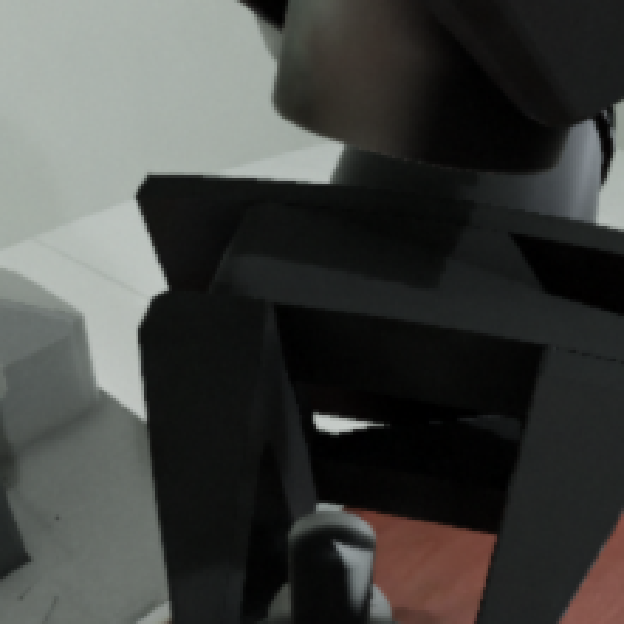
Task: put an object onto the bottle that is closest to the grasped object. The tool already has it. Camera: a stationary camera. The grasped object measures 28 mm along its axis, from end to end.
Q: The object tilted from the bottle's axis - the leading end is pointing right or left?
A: left
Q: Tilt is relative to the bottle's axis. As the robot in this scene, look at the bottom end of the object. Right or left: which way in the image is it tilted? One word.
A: left
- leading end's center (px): [416, 128]
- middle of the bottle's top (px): [331, 539]
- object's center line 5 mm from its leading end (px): [432, 64]
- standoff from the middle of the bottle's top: 42.0 mm
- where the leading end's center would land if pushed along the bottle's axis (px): [384, 544]
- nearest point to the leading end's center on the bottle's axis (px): [339, 123]
